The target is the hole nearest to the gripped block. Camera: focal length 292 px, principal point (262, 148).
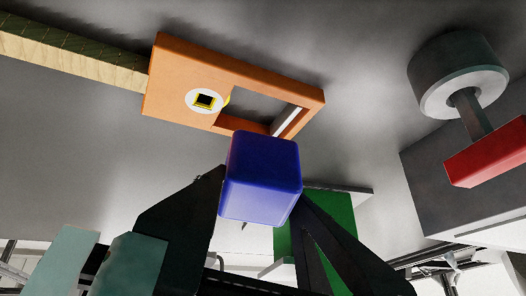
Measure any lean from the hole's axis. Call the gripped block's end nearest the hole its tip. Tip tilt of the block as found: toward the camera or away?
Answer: As found, the tip is tilted 14.8° away from the camera.

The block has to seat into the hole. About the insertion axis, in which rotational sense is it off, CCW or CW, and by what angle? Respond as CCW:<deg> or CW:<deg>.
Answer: CCW:10.3

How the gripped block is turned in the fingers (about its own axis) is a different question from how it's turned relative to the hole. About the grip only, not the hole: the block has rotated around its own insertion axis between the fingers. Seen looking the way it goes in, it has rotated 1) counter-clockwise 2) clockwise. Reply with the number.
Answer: 1

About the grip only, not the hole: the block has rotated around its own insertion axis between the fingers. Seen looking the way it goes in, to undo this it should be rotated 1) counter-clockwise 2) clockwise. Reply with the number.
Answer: 2
